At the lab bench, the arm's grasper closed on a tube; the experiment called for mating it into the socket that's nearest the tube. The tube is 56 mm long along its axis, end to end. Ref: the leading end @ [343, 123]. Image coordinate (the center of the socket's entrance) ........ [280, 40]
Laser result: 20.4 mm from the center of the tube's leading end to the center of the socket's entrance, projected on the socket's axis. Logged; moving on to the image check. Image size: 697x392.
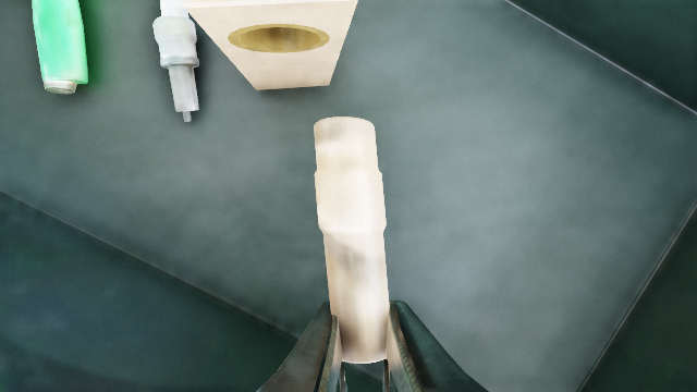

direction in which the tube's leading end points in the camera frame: [-0.08, -1.00, 0.03]
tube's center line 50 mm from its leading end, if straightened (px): [359, 318]
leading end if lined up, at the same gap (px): [289, 127]
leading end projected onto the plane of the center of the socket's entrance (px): [336, 35]

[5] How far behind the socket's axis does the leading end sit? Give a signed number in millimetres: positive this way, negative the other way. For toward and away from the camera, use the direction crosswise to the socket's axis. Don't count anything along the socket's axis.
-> -1

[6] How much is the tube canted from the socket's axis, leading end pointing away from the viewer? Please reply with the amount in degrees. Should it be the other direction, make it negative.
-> 9
